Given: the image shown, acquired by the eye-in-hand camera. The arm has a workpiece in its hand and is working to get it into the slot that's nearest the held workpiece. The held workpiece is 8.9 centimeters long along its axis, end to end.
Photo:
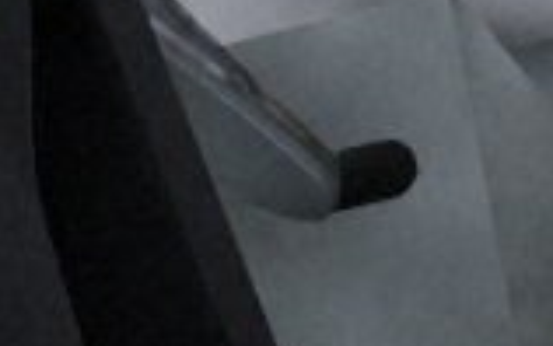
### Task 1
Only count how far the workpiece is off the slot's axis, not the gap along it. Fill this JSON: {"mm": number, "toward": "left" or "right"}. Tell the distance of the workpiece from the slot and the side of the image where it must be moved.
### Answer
{"mm": 2.2, "toward": "right"}
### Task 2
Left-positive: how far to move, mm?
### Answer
-2.2 mm
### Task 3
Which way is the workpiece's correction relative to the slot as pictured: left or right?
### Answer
Right
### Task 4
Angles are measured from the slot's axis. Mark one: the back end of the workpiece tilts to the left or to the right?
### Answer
left
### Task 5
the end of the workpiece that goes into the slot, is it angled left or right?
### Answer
right
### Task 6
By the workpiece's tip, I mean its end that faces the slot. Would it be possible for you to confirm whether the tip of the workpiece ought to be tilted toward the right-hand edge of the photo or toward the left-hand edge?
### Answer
It ought to be tilted toward the left-hand edge.
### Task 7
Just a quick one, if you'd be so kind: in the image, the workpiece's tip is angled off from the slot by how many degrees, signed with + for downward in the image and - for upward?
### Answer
+6.5°
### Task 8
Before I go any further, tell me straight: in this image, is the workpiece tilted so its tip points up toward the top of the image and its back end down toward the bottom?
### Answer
No
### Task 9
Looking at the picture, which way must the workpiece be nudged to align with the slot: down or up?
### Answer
Up
